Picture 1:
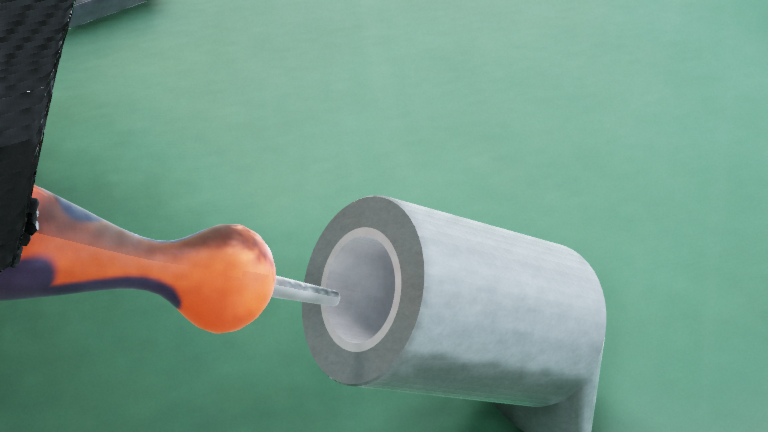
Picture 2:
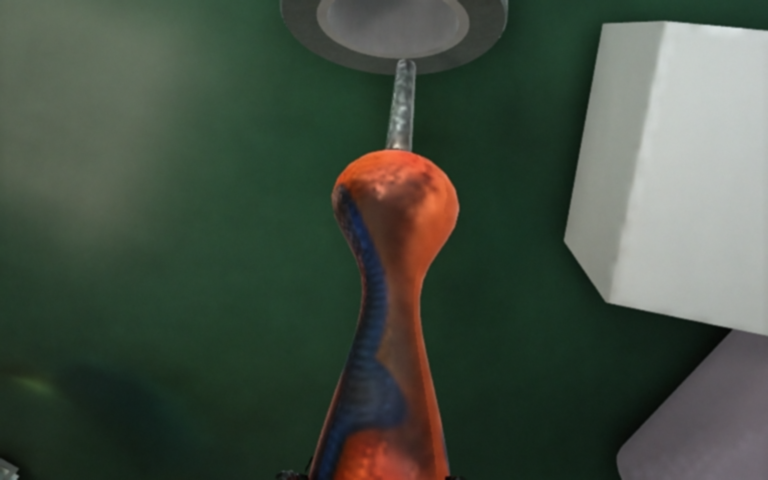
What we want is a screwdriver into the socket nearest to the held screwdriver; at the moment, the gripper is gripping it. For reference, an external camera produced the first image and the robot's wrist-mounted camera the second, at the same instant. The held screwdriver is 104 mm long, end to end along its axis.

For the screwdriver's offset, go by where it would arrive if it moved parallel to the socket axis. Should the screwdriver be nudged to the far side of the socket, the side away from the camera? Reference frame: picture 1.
Yes
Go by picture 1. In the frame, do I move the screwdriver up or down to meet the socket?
up
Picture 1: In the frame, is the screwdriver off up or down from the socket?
down
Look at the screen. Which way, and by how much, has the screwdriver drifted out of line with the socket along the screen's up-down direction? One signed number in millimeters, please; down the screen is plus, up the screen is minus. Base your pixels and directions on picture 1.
+2.7 mm
